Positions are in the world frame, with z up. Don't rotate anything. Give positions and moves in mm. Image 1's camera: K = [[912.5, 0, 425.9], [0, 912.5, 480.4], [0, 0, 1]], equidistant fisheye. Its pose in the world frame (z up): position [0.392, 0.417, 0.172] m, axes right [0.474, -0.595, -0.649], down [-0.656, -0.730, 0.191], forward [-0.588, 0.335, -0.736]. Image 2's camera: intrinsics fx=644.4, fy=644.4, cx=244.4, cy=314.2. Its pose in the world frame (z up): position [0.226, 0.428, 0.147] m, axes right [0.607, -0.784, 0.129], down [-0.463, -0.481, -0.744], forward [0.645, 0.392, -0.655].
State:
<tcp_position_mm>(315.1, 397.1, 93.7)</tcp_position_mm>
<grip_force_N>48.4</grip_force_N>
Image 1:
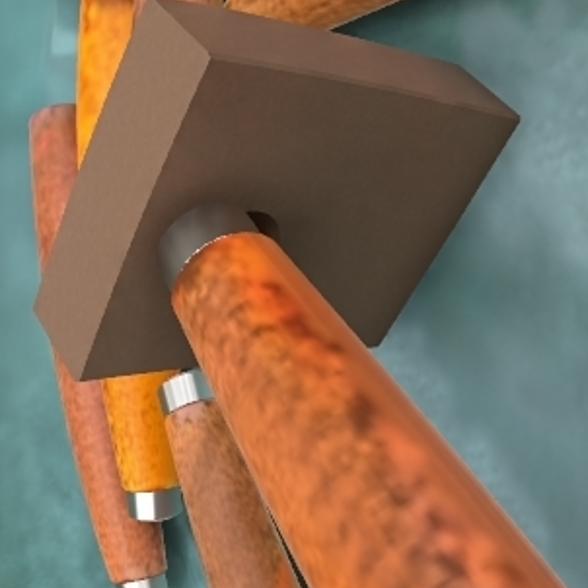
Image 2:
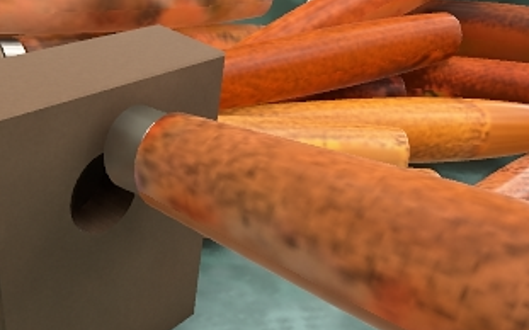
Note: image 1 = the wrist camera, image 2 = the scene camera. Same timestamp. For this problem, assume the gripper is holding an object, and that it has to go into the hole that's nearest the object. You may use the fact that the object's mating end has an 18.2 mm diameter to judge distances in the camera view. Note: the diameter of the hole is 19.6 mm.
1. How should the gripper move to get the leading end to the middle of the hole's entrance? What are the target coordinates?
(309.9, 398.9, 83.4)
